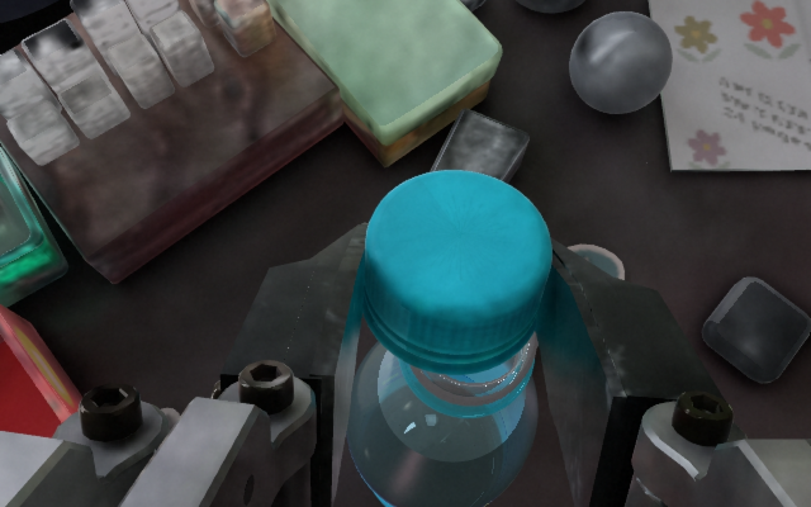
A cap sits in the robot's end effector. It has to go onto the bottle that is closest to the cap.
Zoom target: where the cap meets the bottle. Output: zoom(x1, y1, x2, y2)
zoom(350, 200, 630, 480)
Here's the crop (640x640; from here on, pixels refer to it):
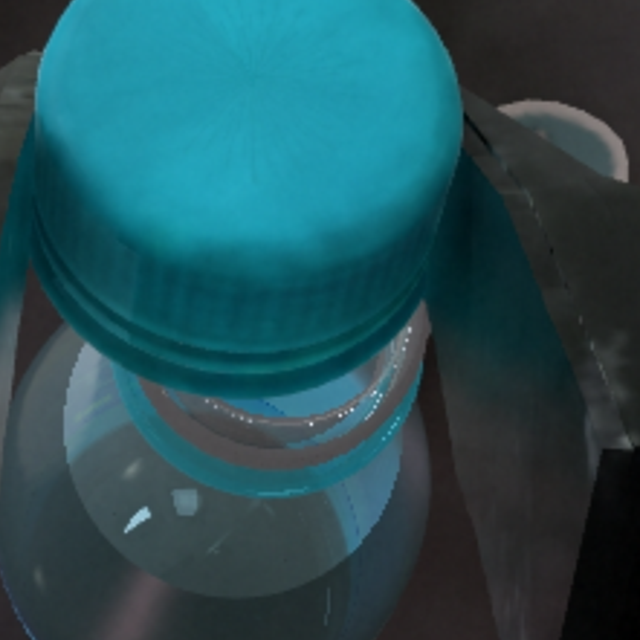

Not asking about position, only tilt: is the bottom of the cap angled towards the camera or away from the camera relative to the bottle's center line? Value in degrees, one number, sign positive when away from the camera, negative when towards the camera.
-14

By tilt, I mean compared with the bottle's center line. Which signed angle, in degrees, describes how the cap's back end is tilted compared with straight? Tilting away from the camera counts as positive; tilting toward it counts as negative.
+14°

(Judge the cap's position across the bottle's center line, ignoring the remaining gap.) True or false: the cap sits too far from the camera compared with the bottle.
True

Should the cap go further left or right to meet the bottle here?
right
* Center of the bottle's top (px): (282, 295)
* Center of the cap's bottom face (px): (229, 212)
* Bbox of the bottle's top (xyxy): [142, 162, 424, 438]
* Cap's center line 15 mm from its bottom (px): (249, 99)
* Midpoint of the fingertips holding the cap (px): (229, 101)
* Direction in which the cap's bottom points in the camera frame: [-0.04, 0.57, 0.82]
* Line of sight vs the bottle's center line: 16°
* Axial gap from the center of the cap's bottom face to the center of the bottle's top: 14 mm
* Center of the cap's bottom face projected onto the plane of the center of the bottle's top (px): (218, 260)
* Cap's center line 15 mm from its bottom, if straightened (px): (244, 146)
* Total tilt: 14°
